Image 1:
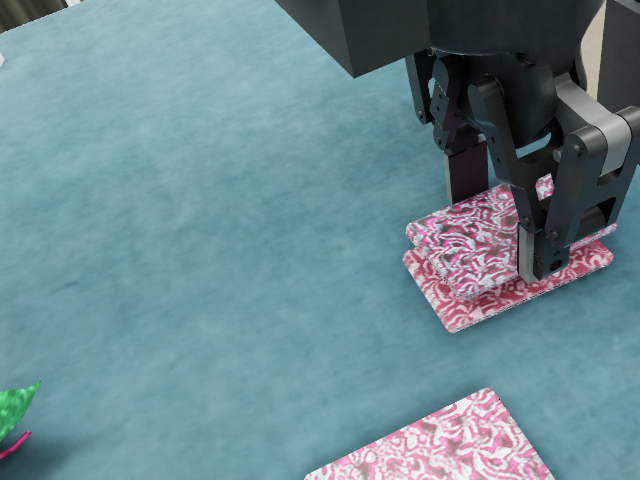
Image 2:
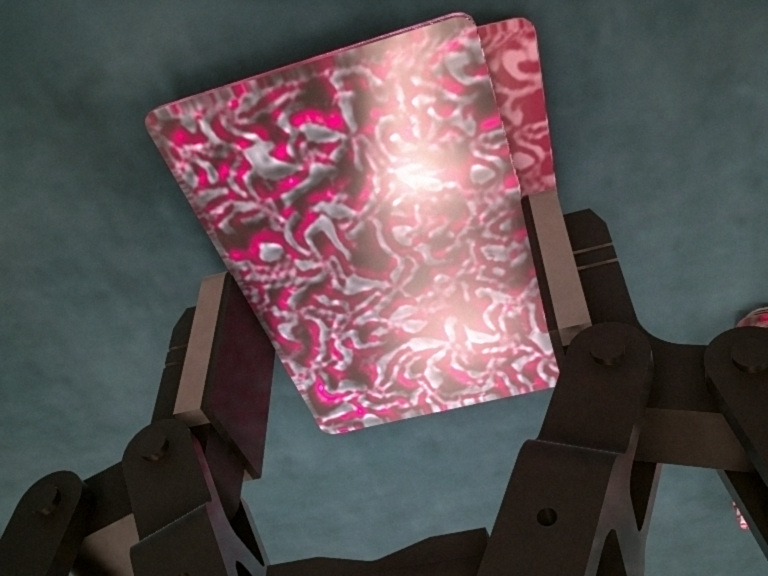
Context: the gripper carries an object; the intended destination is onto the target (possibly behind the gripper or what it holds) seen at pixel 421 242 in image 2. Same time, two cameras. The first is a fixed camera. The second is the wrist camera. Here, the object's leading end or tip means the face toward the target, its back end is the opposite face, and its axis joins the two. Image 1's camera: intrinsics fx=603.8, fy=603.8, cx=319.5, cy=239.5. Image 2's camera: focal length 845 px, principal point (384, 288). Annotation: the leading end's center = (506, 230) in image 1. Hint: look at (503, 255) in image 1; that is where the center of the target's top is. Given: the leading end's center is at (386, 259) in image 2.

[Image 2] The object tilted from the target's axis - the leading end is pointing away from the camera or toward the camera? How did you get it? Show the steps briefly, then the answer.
If it were straight, the object would be seen about 42° from end-on
It's seen about 39° from end-on
Its back end leans 42 - 39 = 3° toward the camera, so its leading end points away from the camera
Answer: away

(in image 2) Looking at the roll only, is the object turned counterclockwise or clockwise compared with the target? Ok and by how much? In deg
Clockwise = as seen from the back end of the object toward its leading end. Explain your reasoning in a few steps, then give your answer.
Across its leading end, its midline runs from (252, 294) to (529, 222)
Matched to the target, that would run from (248, 286) to (531, 230)
So it's rolled about 4° counterclockwise
Answer: counterclockwise, 4°

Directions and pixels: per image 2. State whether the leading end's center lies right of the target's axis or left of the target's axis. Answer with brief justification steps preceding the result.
Leading end at (386, 259), target at (421, 242)
Gap along the axis ≈ 9.8 mm
Pushed straight on, it lands at (384, 227)
Its miss has a component of 35.7 px left
Scale that way ≈ 4.81 px/mm
Offset = 35.7 / 4.81 = 7.4 mm
Answer: left

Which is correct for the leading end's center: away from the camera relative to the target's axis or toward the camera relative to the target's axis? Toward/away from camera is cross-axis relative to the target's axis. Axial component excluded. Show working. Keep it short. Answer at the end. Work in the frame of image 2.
Image 2: leading end at (386, 259), target at (421, 242)
Image 1: leading end at (506, 230), target at (503, 255)
Let g be the gap along the axis, d the offset away from image 2's camera, and s the offset to the right in image 2
s ≈ -7.4 mm
In image 2 it looks 2.8 mm out along the axis: 0.66 g + 0.75 d + 0.02 s = 2.8
In image 1 it looks 12.9 mm out along the axis: 0.66 g - 0.24 d - 0.71 s = 12.9
Solving: g = 9.9 mm, d = -4.7 mm
Answer: toward

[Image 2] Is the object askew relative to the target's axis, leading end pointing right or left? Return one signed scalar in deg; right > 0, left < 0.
1

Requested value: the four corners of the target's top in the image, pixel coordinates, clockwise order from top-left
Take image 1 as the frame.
(401, 252), (548, 190), (617, 258), (451, 330)

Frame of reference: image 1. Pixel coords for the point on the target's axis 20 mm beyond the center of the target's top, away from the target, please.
(502, 228)

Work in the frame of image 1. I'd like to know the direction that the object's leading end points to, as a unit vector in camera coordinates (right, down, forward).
[0.18, 0.70, 0.69]

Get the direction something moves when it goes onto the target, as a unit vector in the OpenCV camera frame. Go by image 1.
[0.23, 0.68, 0.69]

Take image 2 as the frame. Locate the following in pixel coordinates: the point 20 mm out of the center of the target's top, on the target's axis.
(427, 310)

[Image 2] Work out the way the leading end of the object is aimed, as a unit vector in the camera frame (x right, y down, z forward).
[-0.01, -0.66, 0.75]

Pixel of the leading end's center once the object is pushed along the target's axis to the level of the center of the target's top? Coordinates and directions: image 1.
(506, 243)
